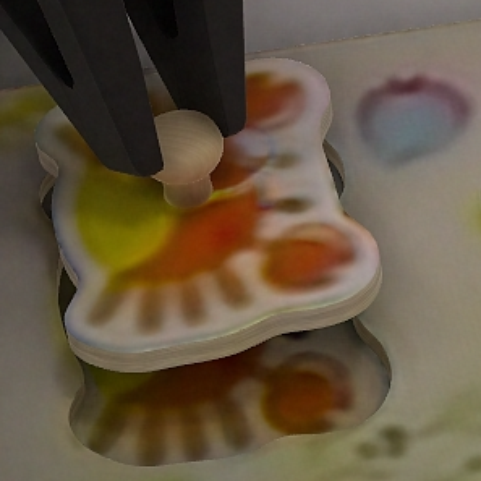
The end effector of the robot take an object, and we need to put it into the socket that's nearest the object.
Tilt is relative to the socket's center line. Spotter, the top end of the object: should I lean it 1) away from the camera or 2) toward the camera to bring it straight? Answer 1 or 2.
2

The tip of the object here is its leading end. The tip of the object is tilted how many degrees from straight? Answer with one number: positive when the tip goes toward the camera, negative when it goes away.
+9°

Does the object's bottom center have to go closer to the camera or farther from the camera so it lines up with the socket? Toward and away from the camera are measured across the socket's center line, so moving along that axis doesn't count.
closer

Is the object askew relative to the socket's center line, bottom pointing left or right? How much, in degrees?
right, 6°

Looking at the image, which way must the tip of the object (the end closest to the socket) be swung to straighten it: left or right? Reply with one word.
left
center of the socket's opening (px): x=212, y=283
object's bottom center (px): x=205, y=214
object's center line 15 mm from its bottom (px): x=191, y=132
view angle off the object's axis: 49°
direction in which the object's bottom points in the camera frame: [0.07, 0.77, 0.63]
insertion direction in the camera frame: [-0.05, 0.68, 0.74]
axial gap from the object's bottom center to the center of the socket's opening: 7 mm
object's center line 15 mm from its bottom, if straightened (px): x=202, y=143
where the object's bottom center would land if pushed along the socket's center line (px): x=207, y=244
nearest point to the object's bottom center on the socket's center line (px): x=211, y=253
